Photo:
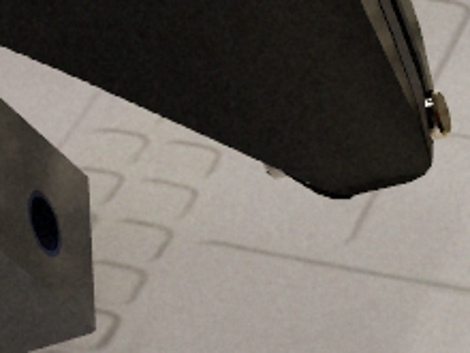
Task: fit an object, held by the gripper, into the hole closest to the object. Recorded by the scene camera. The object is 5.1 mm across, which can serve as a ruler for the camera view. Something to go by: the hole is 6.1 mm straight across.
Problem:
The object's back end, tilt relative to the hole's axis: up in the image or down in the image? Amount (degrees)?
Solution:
3° down
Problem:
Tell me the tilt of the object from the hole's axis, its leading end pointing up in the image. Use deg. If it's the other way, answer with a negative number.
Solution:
3
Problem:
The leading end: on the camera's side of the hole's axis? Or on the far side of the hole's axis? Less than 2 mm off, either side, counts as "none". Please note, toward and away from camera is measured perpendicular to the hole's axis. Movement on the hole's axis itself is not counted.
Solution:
none
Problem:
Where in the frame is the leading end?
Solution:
(267,156)
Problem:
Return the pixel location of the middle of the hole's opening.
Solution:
(44,223)
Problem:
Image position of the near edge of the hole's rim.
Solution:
(33,227)
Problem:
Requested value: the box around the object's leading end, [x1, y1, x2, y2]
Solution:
[257, 132, 276, 180]
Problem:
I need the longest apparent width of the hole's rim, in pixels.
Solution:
57
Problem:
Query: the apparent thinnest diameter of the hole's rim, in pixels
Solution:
23
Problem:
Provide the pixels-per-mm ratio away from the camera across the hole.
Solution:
3.8
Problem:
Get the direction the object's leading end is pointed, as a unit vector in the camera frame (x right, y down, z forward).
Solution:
[-0.94, 0.24, 0.26]
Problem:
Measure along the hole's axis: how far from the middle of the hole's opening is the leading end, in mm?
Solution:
26.2 mm
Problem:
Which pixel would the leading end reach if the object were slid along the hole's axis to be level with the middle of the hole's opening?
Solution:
(44,225)
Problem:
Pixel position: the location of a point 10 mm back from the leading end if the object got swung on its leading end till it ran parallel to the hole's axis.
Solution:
(354,129)
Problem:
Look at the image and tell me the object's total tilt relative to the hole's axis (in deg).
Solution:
4
